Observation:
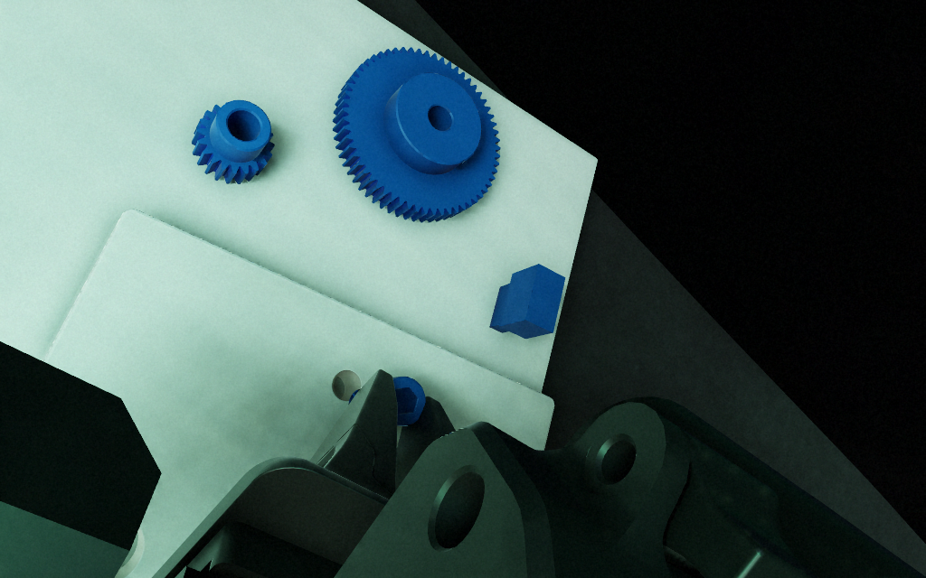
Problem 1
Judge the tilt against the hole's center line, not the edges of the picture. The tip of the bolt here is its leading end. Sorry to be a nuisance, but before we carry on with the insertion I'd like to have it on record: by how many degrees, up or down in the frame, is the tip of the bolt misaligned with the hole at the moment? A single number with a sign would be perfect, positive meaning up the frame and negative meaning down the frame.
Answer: +2°
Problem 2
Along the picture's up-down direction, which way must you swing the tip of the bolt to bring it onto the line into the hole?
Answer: Downward
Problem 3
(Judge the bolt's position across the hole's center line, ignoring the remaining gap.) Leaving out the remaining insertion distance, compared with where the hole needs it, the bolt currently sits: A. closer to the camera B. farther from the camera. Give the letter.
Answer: B
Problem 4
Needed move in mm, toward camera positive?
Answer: 1.6 mm
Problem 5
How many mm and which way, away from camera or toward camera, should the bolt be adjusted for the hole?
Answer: 1.6 mm toward the camera.
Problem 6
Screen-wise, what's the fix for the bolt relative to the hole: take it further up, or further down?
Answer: Take it further up on the screen.
